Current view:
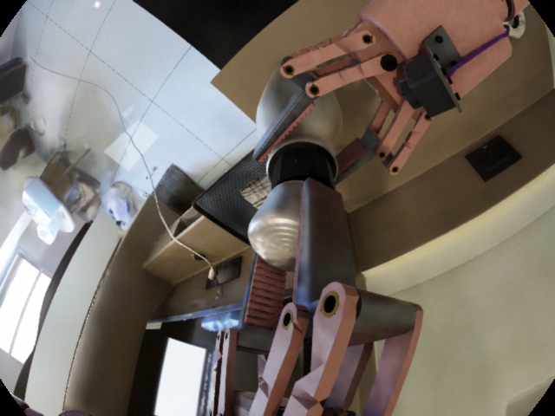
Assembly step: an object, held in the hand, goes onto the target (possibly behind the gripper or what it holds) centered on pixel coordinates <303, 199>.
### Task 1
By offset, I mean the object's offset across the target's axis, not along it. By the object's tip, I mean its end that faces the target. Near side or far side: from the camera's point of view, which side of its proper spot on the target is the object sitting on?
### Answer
Far side

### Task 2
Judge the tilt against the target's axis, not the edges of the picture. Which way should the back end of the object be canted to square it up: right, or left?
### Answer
It should be canted right.

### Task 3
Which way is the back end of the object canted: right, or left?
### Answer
It's canted left.

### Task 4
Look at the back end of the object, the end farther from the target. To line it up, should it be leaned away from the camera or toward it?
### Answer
Away

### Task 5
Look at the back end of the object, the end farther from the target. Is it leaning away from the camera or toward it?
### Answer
Toward it
